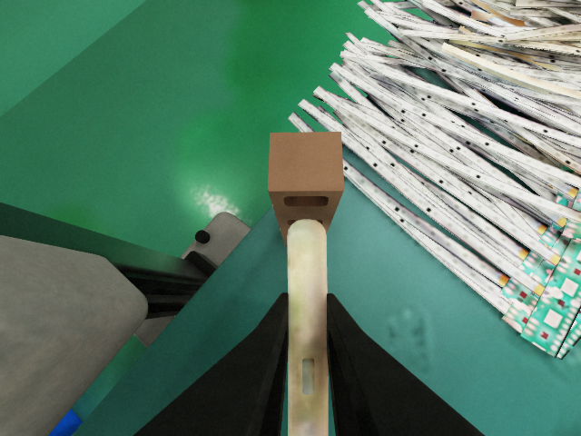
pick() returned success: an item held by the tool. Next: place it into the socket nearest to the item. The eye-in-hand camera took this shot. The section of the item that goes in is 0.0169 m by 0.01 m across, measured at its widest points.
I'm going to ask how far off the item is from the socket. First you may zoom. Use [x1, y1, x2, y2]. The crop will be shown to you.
[220, 120, 470, 370]
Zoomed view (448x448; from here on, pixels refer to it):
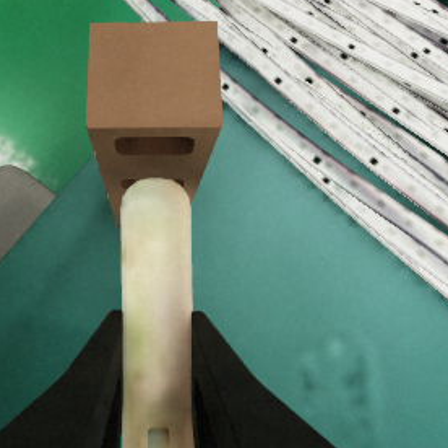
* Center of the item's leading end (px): (155, 178)
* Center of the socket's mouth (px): (154, 146)
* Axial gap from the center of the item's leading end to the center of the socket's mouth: 6.4 mm
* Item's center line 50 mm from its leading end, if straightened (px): (156, 403)
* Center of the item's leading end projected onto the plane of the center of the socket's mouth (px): (155, 154)

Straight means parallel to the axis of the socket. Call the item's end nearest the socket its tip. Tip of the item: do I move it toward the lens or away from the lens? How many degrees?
Away from the lens, 15°

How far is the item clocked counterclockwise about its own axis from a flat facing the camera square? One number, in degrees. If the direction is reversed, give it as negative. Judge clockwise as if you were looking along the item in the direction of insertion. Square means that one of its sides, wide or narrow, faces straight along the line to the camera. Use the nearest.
-3

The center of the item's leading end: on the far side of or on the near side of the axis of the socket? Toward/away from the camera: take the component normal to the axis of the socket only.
Far side

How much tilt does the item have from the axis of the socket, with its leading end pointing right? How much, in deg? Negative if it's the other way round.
0
